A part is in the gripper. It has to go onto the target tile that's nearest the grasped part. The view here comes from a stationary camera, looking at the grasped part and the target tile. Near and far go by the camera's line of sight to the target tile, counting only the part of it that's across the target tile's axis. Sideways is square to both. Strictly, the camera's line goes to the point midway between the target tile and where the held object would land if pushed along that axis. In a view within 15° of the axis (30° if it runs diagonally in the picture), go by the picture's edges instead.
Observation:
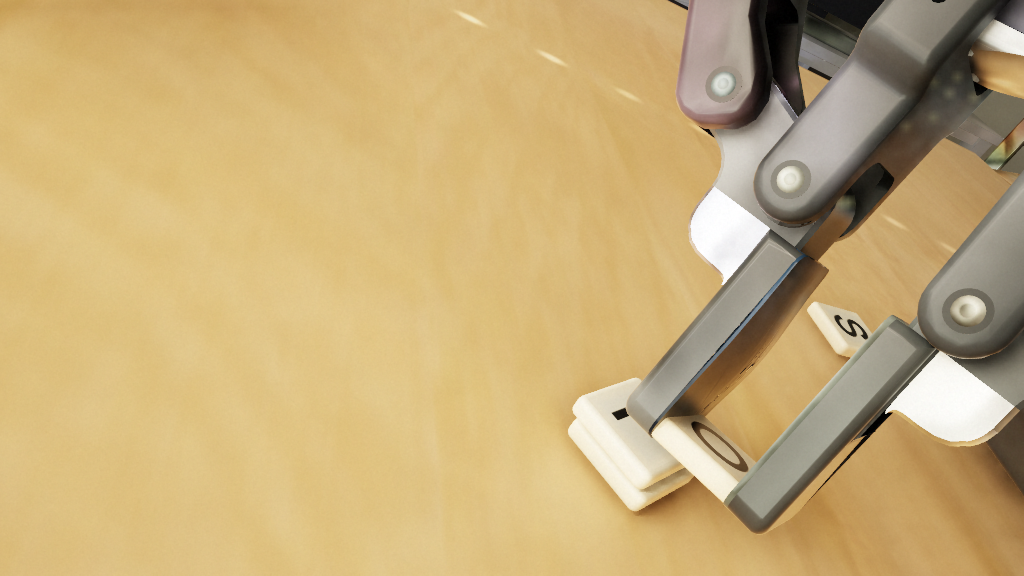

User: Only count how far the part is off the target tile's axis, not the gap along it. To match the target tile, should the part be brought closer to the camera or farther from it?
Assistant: Farther
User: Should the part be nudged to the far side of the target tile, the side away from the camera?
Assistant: Yes
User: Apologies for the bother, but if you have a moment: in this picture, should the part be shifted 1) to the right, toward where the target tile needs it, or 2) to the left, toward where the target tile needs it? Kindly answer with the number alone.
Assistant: 2
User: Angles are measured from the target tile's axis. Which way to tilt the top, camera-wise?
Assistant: Toward the camera.
